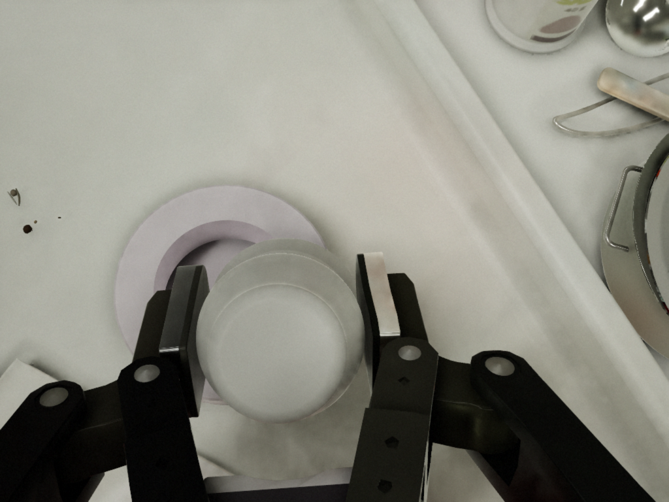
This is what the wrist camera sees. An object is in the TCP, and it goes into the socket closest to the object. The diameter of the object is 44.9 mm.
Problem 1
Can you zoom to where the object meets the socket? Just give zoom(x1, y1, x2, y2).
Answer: zoom(30, 92, 440, 502)
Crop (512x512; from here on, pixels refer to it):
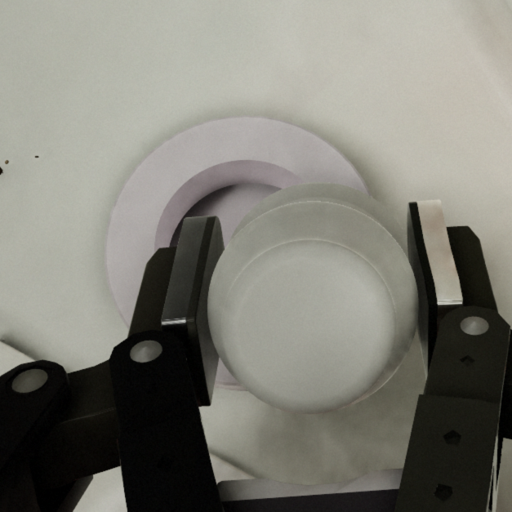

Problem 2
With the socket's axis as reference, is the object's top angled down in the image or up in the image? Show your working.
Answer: Lower end at x=319, y=278
50 mm back along its center line: x=312, y=311
If it were straight, that would be at x=323, y=231
The difference has a component of 78.4 px down in the image
At about 5.53 px/mm, that's 78.4 / 5.53 = 14.2 mm
Its top leans asin(14.2 / 50) = 16° that way, so its lower end points up in the image
=> down

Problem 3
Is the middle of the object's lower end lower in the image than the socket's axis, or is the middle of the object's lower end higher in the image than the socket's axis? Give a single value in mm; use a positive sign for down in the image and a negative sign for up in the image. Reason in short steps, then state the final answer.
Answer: Lower end at x=319, y=278, socket at x=245, y=245
Gap along the axis ≈ 21.6 mm
Pushed straight in, it lands at x=318, y=292
Its miss has a component of 46.5 px down in the image
Scale that way ≈ 3.85 px/mm
Offset = 46.5 / 3.85 = 12.1 mm
=> +12.1

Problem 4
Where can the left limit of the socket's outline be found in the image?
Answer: x=154, y=243

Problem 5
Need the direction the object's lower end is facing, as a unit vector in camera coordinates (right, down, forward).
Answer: [-0.04, -0.03, 1.00]
